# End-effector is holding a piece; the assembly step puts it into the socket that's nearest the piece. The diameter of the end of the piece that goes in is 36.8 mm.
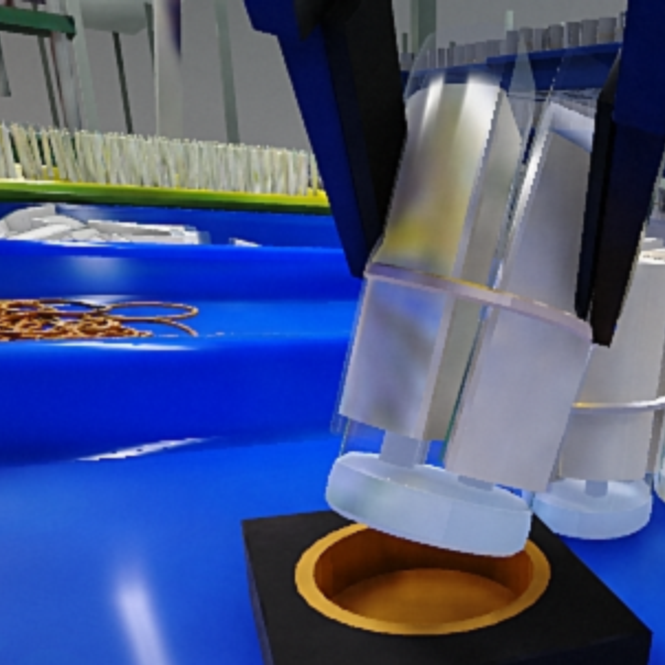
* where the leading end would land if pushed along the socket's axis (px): x=425, y=564
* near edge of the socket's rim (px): x=426, y=624
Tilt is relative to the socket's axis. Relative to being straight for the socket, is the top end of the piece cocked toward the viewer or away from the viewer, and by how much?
Away from the viewer, 17°
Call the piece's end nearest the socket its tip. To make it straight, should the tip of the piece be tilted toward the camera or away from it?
The tip should be tilted 17° away from the camera.
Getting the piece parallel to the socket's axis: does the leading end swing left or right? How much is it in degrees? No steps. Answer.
right, 15°
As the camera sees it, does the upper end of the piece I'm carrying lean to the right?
Yes
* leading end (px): x=425, y=527
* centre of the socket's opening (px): x=426, y=565
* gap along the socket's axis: 8 mm
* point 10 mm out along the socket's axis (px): x=426, y=517
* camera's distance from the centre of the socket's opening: 14.4 cm
